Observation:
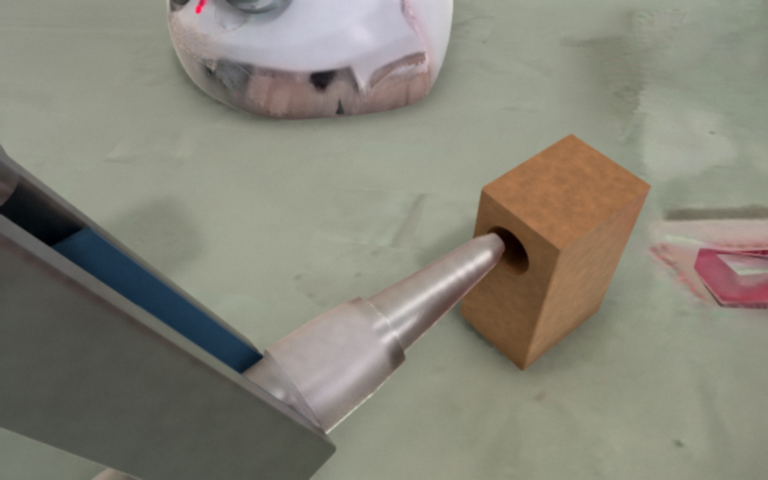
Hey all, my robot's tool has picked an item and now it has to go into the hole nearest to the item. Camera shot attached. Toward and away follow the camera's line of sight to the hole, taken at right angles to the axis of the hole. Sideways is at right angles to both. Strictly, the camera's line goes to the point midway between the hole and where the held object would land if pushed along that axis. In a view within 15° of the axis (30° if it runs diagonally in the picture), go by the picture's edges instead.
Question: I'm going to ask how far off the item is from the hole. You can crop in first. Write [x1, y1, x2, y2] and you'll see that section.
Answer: [360, 160, 560, 360]
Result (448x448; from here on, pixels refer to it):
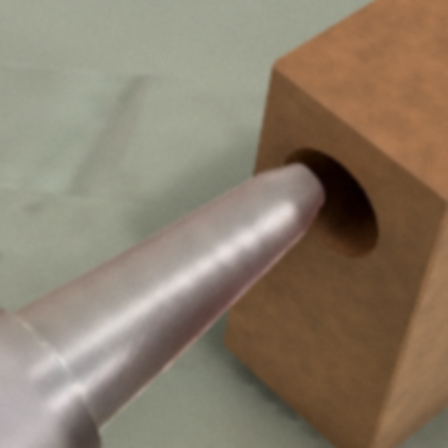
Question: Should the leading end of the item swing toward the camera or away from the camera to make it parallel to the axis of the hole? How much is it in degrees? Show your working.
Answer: If it were straight, the item would be seen about 56° from end-on
It's seen about 64° from end-on
Its back end leans 64 - 56 = 8° away from the camera, so its leading end points toward the camera
So: 8° away
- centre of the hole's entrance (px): x=329, y=203
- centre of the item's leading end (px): x=308, y=183
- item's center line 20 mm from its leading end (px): x=162, y=289
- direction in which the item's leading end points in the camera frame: [0.78, -0.53, 0.33]
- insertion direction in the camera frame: [0.77, -0.46, 0.44]
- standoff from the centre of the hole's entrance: 1.2 mm
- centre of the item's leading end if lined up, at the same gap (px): x=321, y=208
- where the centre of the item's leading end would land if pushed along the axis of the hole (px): x=316, y=177
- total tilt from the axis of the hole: 8°
